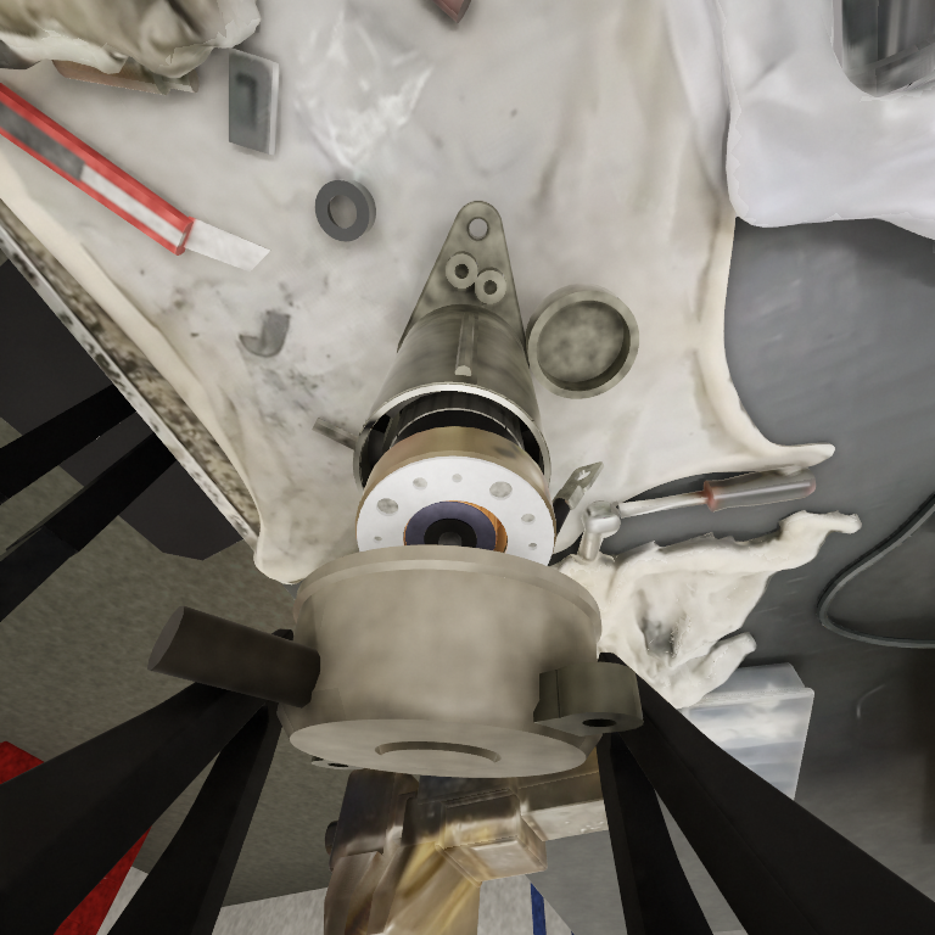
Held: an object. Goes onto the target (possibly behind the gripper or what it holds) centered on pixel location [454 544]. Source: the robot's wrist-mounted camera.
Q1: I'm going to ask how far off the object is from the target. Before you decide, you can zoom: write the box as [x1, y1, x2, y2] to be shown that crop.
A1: [190, 300, 640, 750]
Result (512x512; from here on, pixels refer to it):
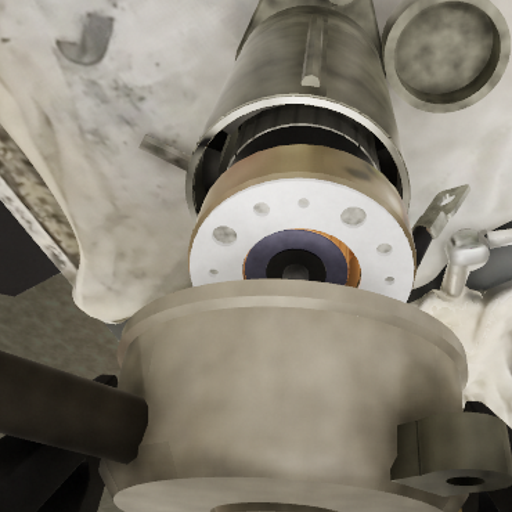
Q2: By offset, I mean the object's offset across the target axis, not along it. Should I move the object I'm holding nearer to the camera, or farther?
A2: I should move it nearer.
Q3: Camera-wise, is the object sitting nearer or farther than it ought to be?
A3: farther
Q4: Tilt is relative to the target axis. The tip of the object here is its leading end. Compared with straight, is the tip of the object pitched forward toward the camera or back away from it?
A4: The tip is pitched forward toward the camera.
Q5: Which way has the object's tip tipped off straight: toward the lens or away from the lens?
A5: Toward the lens, by 18.3°.
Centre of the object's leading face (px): (293, 366)
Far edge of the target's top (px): (294, 356)
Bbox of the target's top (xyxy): [188, 182, 414, 356]
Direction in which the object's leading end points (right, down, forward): [0.05, -0.77, 0.64]
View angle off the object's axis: 68.0°
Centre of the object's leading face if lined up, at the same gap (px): (295, 347)
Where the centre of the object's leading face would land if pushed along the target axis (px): (299, 296)
